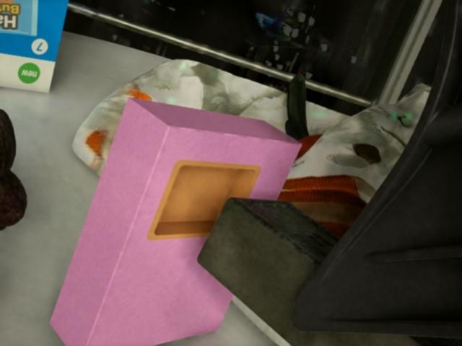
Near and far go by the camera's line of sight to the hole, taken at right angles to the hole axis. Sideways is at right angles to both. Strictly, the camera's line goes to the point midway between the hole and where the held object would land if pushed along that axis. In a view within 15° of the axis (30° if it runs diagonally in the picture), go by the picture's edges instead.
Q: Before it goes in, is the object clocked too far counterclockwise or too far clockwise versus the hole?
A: clockwise

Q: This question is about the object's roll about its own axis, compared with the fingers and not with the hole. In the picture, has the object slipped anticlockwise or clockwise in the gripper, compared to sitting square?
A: anticlockwise

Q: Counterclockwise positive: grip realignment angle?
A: -4°

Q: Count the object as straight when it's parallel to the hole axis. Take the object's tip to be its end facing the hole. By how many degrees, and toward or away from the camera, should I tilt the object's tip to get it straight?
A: 4 degrees, away from the camera.

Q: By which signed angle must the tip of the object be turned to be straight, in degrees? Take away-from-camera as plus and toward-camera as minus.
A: +4°

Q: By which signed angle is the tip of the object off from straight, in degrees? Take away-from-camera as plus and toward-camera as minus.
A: -4°
